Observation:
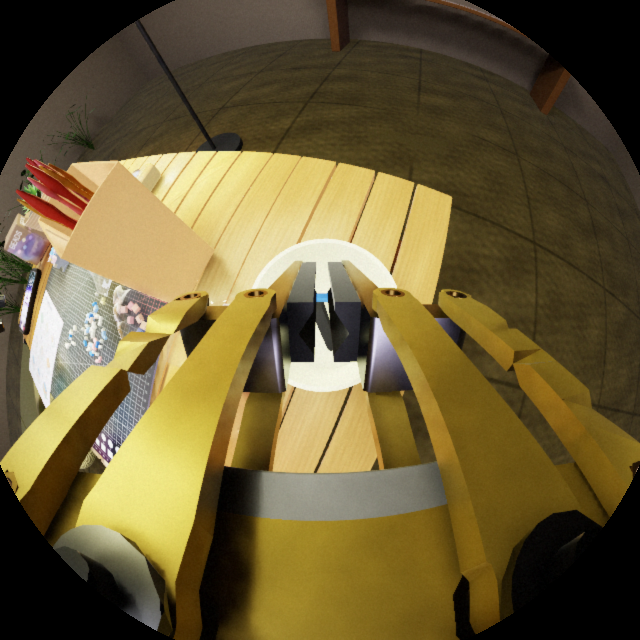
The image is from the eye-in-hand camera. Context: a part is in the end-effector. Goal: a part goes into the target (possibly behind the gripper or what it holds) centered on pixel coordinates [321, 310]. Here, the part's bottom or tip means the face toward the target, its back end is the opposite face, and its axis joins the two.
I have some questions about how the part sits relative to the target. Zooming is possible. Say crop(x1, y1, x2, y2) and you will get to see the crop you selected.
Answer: crop(170, 170, 440, 440)
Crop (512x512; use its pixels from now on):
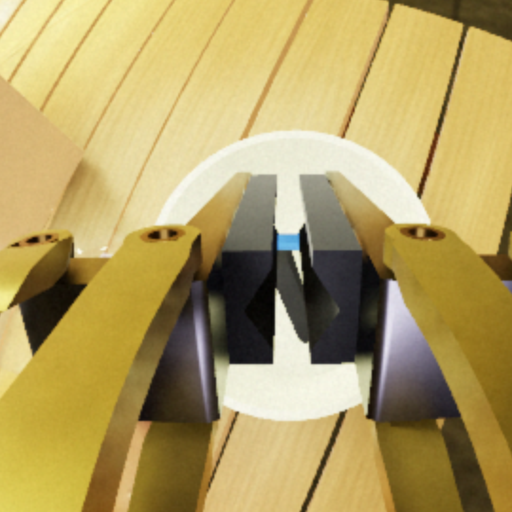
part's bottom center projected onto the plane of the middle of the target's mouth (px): (290, 249)
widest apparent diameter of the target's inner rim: 277 px
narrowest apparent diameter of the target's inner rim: 269 px
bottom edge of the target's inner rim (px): (288, 411)
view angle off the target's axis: 14°
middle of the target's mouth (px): (287, 265)
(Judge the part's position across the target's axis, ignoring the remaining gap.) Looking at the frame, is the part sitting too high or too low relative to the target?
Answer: Too high
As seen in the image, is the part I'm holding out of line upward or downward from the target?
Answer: upward
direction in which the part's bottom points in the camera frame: [0.01, 0.18, 0.98]
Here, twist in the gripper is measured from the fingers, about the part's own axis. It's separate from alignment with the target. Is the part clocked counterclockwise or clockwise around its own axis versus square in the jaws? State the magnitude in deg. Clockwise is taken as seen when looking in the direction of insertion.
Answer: clockwise, 1°
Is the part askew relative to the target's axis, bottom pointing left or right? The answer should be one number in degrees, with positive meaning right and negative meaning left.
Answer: -6
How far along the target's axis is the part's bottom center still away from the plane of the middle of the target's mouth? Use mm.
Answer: Can't tell exactly when looking along the axis: about 0 to 10 mm. A look from the side would settle it.
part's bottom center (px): (288, 243)
